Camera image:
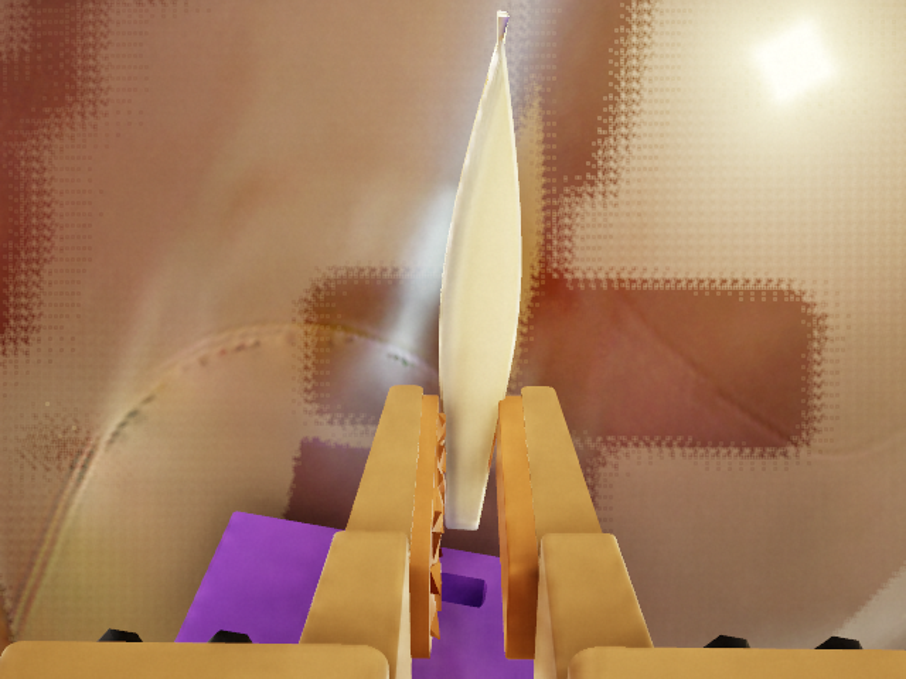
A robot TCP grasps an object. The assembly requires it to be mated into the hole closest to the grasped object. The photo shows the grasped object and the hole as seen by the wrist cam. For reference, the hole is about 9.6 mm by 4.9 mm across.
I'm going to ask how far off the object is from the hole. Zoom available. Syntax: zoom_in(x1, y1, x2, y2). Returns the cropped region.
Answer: zoom_in(260, 319, 620, 679)
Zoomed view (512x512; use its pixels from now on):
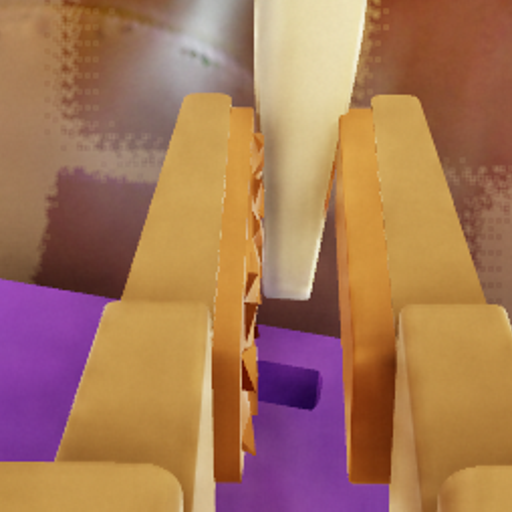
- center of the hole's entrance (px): (274,383)
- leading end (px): (286,293)
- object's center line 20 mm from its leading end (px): (300,121)
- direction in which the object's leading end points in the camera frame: [-0.06, 0.87, 0.48]
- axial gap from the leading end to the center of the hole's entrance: 13 mm
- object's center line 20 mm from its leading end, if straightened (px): (298,149)
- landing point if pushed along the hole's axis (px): (280,370)
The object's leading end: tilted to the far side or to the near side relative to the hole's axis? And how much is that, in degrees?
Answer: 12° to the near side
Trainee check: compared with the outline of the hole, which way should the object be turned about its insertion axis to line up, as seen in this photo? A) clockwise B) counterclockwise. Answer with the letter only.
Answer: A
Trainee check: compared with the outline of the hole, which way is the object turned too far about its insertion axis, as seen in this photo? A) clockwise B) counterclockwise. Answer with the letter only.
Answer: B
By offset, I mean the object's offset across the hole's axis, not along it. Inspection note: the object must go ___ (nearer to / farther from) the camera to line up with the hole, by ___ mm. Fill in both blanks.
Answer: Nearer to, 2 mm
